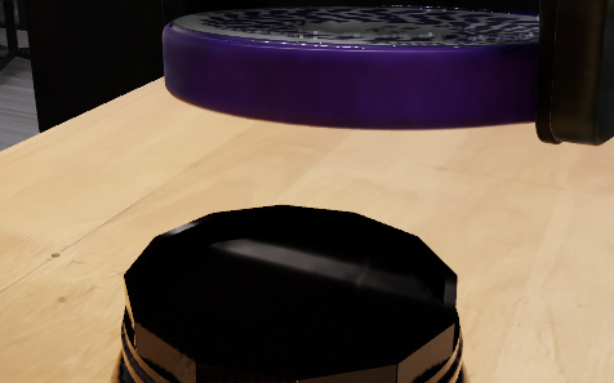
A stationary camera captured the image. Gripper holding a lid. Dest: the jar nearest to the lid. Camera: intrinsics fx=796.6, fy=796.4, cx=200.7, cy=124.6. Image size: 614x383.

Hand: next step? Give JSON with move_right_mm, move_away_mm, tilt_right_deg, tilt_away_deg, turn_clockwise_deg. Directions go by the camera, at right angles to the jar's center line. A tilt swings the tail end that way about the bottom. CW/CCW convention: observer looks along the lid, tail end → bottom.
{"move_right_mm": -12.9, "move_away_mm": 2.7, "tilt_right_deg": 0, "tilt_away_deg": -6, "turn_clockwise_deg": 0}
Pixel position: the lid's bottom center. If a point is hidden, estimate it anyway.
(371, 84)
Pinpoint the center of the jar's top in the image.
(289, 274)
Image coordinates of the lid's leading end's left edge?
(168, 81)
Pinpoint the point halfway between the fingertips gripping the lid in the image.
(376, 121)
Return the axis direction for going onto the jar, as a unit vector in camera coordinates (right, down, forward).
[0.03, 0.94, 0.33]
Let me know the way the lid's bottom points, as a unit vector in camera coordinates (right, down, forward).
[0.02, 0.97, 0.22]
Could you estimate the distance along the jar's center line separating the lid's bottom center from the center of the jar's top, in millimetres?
37
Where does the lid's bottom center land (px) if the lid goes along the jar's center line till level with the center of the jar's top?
(363, 286)
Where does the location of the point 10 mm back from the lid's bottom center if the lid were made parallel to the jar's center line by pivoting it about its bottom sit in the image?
(373, 22)
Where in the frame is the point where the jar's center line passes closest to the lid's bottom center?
(290, 78)
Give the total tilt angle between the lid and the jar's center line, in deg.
6
